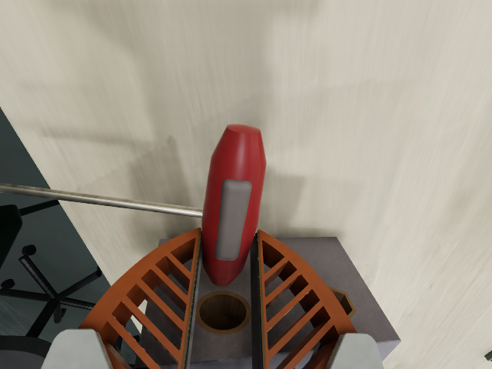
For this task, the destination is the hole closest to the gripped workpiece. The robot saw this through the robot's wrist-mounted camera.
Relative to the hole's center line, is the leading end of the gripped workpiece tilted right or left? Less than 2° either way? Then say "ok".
ok
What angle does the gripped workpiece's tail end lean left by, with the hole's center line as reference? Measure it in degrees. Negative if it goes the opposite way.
-1
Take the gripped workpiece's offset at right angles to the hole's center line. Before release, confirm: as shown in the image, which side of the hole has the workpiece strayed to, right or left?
Left
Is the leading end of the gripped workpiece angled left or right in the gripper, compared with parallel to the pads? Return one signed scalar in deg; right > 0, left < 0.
-2
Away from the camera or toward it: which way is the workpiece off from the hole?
away
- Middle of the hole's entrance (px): (223, 311)
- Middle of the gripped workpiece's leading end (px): (221, 279)
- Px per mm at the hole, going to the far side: 1.9
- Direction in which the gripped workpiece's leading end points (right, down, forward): [-0.15, 0.83, 0.53]
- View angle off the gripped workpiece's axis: 36°
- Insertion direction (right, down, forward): [-0.13, 0.84, 0.53]
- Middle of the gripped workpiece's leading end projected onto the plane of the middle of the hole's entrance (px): (219, 293)
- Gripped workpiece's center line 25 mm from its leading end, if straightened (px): (225, 246)
